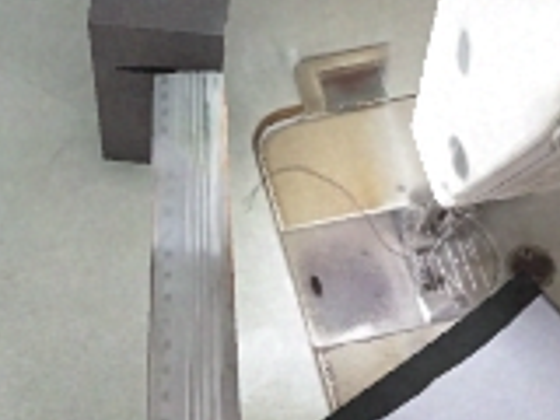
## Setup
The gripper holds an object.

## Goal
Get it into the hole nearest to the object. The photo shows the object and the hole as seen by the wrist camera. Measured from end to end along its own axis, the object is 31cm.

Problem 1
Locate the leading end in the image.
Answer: (188, 74)
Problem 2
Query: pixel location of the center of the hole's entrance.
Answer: (152, 70)
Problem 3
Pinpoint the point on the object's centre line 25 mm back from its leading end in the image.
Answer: (189, 114)
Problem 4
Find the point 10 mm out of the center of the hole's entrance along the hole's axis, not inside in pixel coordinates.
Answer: (149, 89)
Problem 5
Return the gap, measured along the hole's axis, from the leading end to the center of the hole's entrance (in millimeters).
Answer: 2
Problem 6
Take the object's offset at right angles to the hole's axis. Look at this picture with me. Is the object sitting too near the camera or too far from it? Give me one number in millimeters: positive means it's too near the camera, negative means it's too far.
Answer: +4 mm
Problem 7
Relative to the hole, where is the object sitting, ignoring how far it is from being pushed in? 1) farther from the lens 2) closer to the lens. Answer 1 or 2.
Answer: 2
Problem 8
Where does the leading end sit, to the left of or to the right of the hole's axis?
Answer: Right
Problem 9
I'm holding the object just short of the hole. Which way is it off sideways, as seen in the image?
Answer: Right.
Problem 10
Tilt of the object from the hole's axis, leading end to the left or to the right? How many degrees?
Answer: 5 degrees left
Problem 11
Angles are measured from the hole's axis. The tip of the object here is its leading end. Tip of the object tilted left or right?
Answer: Left
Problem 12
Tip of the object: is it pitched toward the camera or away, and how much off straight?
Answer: Away, 14°
